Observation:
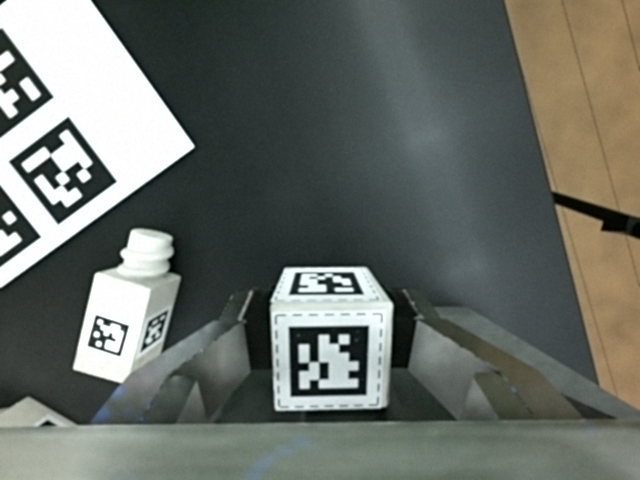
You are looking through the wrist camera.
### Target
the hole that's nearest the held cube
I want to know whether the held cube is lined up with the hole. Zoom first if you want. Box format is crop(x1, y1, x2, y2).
crop(200, 160, 510, 470)
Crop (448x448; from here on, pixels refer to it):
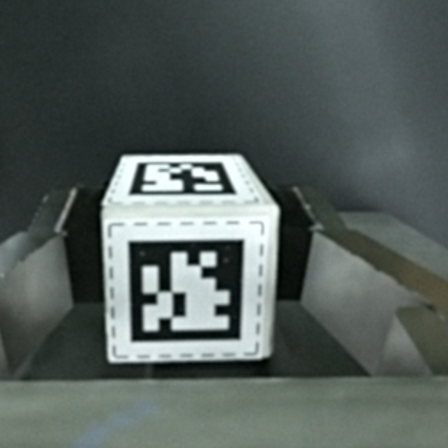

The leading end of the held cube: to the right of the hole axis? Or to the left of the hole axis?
left

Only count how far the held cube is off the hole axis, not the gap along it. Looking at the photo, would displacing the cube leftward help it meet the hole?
No

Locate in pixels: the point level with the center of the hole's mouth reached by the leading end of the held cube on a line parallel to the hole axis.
(185, 351)

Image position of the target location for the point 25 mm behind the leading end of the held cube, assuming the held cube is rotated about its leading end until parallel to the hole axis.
(184, 193)

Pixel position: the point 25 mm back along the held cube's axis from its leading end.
(185, 197)

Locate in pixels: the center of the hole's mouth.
(218, 351)

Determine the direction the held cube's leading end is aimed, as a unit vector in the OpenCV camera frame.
[0.00, 0.98, 0.18]

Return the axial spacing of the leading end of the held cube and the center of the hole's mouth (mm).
10.8 mm

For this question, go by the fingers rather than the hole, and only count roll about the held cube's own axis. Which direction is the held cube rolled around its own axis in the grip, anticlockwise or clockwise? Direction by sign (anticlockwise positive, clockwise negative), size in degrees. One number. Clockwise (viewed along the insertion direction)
1

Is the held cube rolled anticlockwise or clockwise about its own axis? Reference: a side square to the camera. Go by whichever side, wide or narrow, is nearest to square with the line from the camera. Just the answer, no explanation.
anticlockwise

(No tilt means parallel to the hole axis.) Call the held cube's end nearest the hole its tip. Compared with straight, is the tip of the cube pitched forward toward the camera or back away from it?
The tip is pitched back away from the camera.

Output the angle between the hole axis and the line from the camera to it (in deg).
52°

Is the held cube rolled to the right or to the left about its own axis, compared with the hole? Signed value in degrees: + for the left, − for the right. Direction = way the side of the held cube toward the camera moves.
-1
